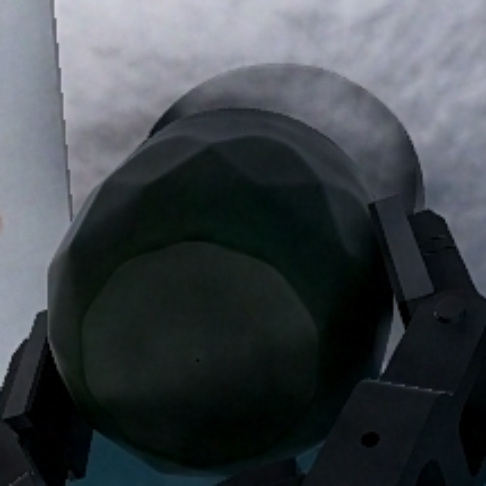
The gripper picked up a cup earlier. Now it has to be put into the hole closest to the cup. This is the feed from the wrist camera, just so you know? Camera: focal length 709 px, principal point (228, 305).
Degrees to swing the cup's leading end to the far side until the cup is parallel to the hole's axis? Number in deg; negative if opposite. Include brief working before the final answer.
Leading end at (238, 256)
50 mm back along its center line: (212, 323)
If it were straight, that would be at (230, 360)
The difference has a component of 34.7 px to the near side
At about 4.07 px/mm, that's 34.7 / 4.07 = 8.5 mm
Its tail end leans asin(8.5 / 50) = 10° that way, so its leading end points to the far side
Final answer: -10
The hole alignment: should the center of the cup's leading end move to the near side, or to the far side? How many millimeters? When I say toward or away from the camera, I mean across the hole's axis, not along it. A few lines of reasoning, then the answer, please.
Leading end at (238, 256), hole at (275, 214)
Gap along the axis ≈ 9.5 mm
Pushed straight in, it lands at (239, 242)
Its miss has a component of 28.9 px to the far side
Scale that way ≈ 3.31 px/mm
Offset = 28.9 / 3.31 = 8.7 mm
Final answer: 8.7 mm to the near side
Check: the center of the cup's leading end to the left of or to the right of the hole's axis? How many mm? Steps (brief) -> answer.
Leading end at (238, 256), hole at (275, 214)
Gap along the axis ≈ 9.5 mm
Pushed straight in, it lands at (239, 242)
Its miss has a component of 35.5 px left
Scale that way ≈ 3.58 px/mm
Offset = 35.5 / 3.58 = 9.9 mm
Final answer: 9.9 mm left
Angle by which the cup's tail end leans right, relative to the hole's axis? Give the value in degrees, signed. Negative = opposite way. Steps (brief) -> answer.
Leading end at (238, 256)
50 mm back along its center line: (212, 323)
If it were straight, that would be at (230, 360)
The difference has a component of 18.2 px left
At about 4.82 px/mm, that's 18.2 / 4.82 = 3.8 mm
Its tail end leans asin(3.8 / 50) = 4° that way, so its leading end points right
Final answer: -4
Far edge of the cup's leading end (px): (234, 387)
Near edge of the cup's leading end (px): (242, 106)
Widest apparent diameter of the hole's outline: 293 px
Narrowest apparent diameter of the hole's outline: 273 px
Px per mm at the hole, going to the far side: 3.4
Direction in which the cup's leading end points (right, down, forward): [0.12, -0.34, 0.93]
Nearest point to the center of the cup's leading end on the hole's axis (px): (276, 227)
